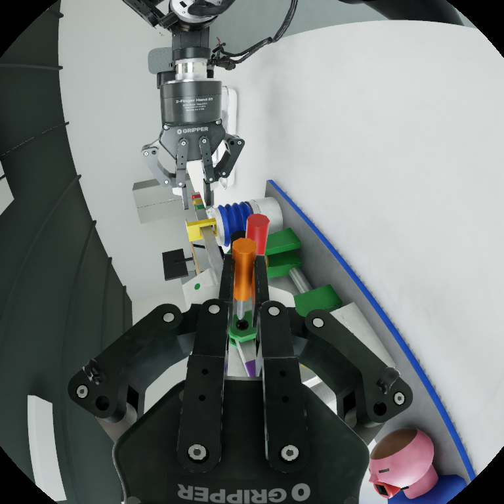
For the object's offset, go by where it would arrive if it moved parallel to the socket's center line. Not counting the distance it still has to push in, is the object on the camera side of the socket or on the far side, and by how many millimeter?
On the far side, 2.2 mm.
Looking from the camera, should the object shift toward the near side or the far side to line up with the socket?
Near side
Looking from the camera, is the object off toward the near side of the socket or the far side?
Far side
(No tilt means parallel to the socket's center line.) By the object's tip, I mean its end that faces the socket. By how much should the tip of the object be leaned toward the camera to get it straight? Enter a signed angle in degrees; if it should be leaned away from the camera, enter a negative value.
-3.2°
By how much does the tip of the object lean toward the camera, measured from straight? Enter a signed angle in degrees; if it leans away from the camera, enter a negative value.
3.2°
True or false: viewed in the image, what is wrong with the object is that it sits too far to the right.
False
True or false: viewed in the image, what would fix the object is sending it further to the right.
True
